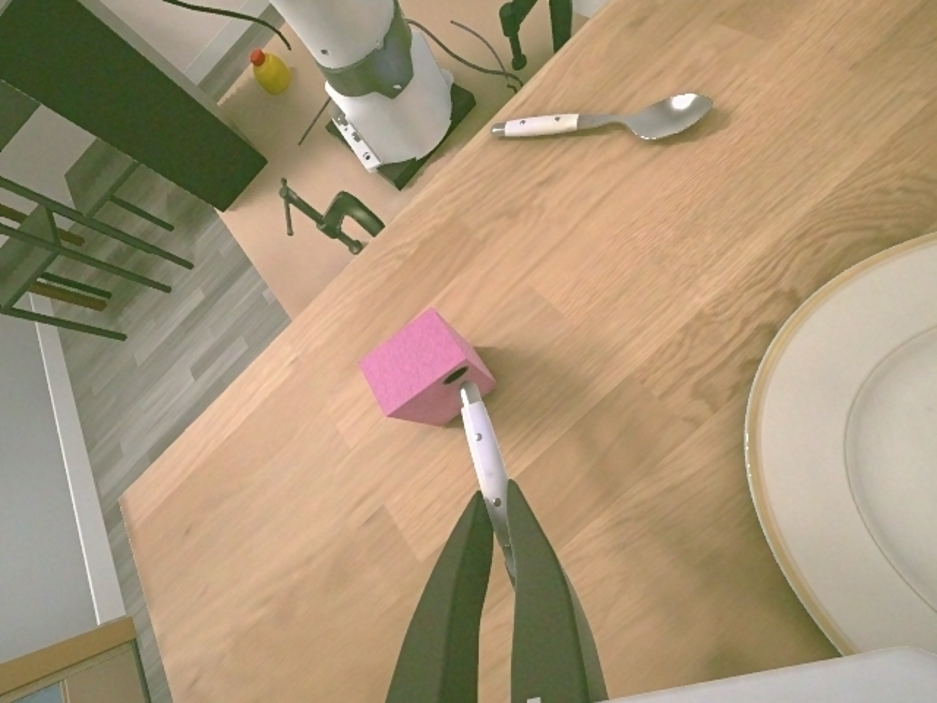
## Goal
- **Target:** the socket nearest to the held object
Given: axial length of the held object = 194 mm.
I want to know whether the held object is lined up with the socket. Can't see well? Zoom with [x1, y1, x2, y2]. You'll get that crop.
[410, 340, 560, 490]
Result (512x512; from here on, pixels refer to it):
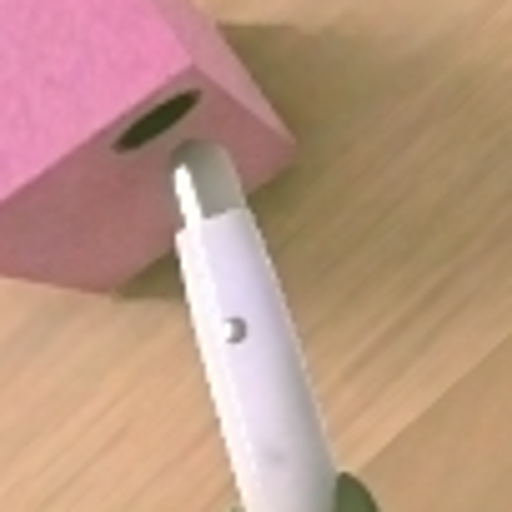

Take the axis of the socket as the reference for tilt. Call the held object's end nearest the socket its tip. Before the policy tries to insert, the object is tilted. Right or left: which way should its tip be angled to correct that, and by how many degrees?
Left, 15 degrees

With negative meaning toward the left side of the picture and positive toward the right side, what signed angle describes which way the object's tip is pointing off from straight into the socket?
+15°

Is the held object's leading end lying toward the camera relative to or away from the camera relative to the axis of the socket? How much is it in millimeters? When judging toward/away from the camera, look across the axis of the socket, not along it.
Unclear from this view: probably between 6 mm toward and 5 mm away. I'd look again from closer, or from another side.

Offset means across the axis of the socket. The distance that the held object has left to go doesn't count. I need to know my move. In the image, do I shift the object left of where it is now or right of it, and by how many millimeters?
Left of it, 3 mm

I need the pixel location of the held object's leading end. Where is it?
[188, 140]

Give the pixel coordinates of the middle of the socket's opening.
[157, 121]

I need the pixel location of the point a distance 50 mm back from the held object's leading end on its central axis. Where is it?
[277, 436]

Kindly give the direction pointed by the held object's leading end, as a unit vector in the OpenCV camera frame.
[-0.27, -0.87, 0.41]

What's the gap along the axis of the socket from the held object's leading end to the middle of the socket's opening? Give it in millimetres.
5 mm

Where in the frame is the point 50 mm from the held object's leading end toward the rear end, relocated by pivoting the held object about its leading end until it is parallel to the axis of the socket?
[358, 399]

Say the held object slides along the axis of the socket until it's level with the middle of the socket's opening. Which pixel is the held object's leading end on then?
[173, 117]
